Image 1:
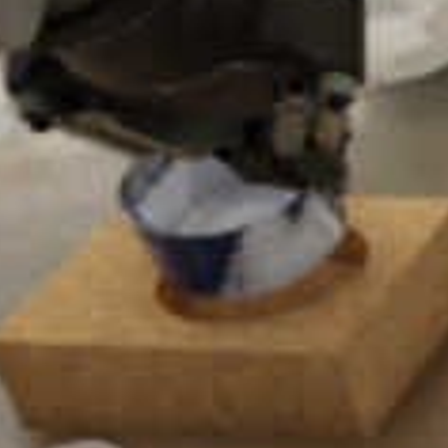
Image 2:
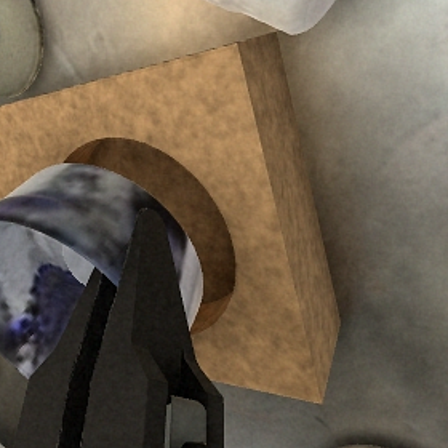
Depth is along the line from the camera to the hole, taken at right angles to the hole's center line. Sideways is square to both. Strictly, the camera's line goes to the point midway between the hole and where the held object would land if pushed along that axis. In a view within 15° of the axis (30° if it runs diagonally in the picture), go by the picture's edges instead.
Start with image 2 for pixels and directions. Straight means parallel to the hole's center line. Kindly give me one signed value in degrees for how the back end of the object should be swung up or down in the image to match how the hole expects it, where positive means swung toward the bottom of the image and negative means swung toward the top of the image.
-10°
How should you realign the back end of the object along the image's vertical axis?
Tilt it up
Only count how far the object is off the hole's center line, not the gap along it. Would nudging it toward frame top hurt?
Yes
